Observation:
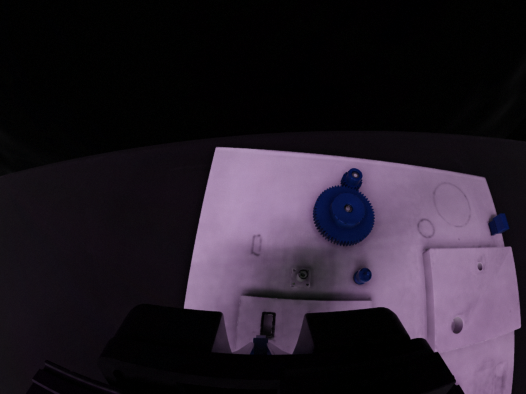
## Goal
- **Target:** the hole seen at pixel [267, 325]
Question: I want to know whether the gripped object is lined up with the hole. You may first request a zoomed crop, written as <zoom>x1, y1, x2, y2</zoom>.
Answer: <zoom>220, 294, 320, 394</zoom>
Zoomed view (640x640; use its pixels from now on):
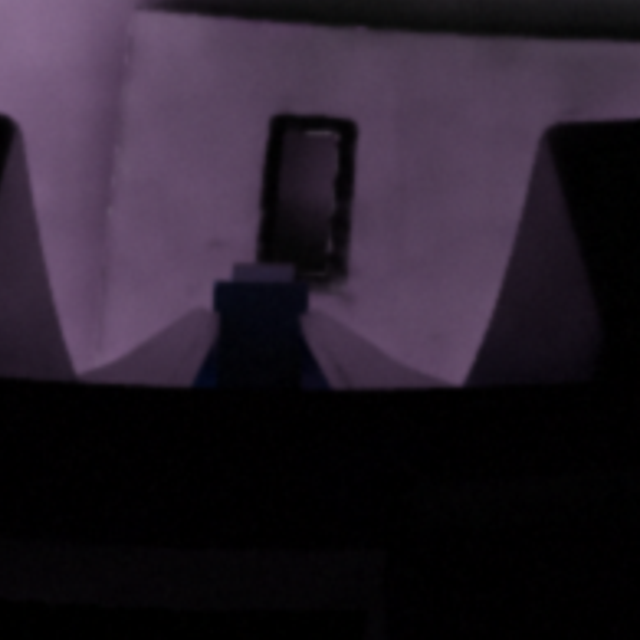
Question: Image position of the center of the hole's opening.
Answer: [305, 202]
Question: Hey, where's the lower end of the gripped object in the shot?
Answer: [262, 343]
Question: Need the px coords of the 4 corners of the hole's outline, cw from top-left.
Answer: [283, 128], [340, 133], [328, 277], [270, 272]
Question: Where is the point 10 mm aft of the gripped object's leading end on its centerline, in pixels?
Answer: [260, 374]
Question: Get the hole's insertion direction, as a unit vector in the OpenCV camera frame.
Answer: [0.00, 0.47, 0.88]
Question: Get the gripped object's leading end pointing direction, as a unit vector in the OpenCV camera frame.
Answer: [0.01, 0.26, 0.97]
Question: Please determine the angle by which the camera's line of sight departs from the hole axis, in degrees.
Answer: 1.3 degrees
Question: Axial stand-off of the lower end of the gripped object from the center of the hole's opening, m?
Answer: Can't tell exactly from nearly end-on: roughly 0.0250 to 0.0480 m. A look from the side would settle it.
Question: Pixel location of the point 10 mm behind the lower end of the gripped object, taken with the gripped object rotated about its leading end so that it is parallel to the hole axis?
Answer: [261, 353]
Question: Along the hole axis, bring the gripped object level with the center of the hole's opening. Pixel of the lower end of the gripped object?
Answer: [264, 314]
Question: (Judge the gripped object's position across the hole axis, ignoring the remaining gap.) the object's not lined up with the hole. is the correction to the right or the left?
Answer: to the right
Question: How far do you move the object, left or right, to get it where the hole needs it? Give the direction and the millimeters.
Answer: 5.2 mm right
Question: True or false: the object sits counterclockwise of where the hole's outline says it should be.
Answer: True.
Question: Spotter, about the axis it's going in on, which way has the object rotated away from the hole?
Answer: Counterclockwise
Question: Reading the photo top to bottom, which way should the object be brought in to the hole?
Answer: Toward the top
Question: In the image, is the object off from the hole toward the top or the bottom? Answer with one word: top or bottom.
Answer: bottom
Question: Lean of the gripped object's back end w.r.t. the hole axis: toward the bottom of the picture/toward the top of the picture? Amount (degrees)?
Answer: Down, 13.2 degrees
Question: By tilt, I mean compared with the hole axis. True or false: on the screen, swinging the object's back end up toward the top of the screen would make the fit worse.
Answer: False
